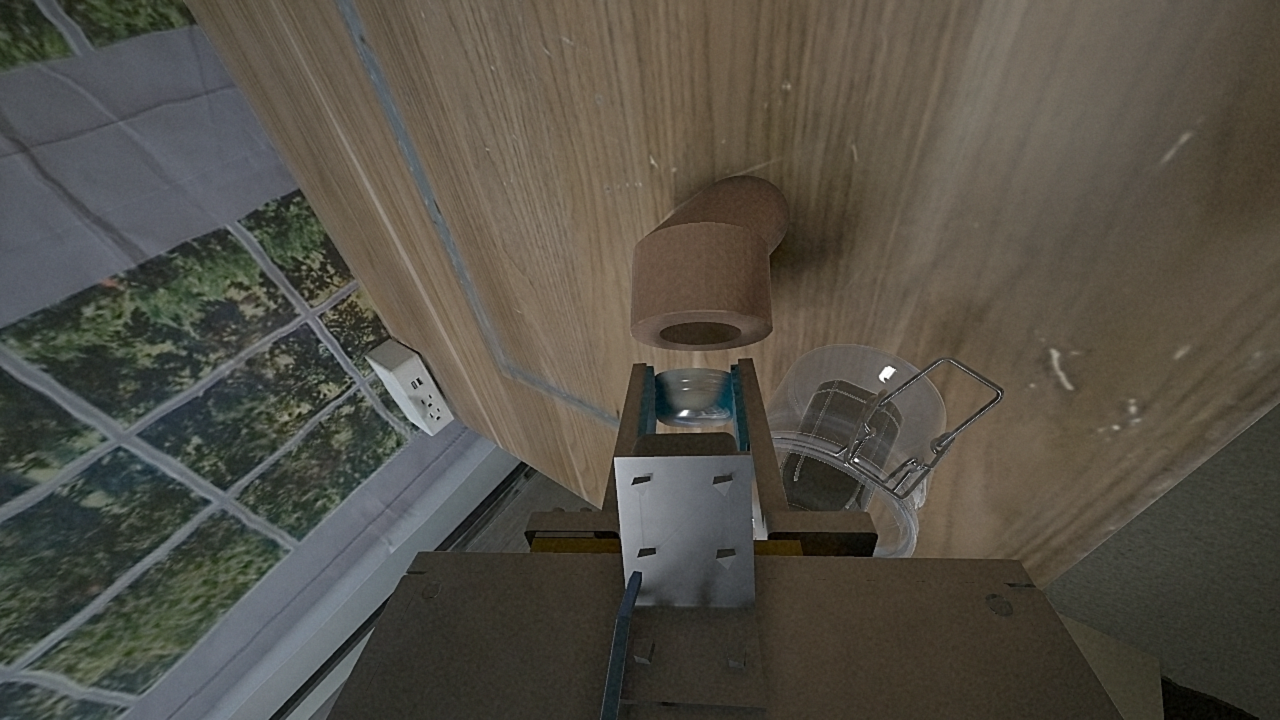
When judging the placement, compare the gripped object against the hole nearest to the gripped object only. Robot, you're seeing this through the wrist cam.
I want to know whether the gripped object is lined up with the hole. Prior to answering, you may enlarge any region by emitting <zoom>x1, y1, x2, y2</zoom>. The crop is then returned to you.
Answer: <zoom>610, 280, 780, 450</zoom>
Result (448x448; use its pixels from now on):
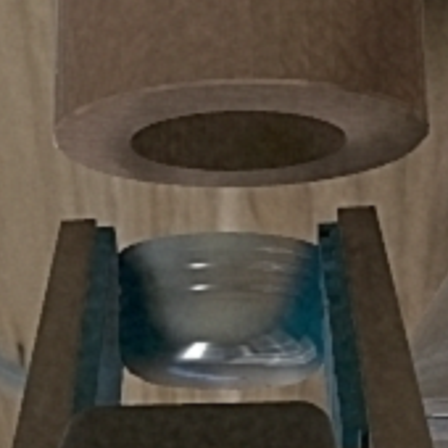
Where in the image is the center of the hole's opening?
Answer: [237, 143]
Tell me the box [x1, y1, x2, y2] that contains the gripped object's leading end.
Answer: [118, 232, 324, 277]
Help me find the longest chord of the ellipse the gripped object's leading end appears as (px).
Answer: 206 px
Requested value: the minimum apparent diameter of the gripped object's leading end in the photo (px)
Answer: 46 px
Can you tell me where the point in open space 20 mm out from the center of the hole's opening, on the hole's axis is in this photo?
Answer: [238, 263]
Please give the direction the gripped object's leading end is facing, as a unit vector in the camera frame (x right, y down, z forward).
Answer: [0.01, -0.97, 0.26]
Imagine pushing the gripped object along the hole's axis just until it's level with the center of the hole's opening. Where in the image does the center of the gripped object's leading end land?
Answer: [218, 149]
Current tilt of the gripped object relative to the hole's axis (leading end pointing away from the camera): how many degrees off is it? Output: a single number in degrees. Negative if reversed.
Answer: 2
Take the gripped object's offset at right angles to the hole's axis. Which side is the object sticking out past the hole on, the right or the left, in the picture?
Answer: left
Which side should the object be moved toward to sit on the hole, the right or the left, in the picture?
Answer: right
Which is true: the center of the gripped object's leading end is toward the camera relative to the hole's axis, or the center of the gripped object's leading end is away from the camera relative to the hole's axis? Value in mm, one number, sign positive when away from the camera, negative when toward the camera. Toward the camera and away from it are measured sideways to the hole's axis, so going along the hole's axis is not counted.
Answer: 3.5
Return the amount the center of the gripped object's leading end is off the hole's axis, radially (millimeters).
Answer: 4.6 mm
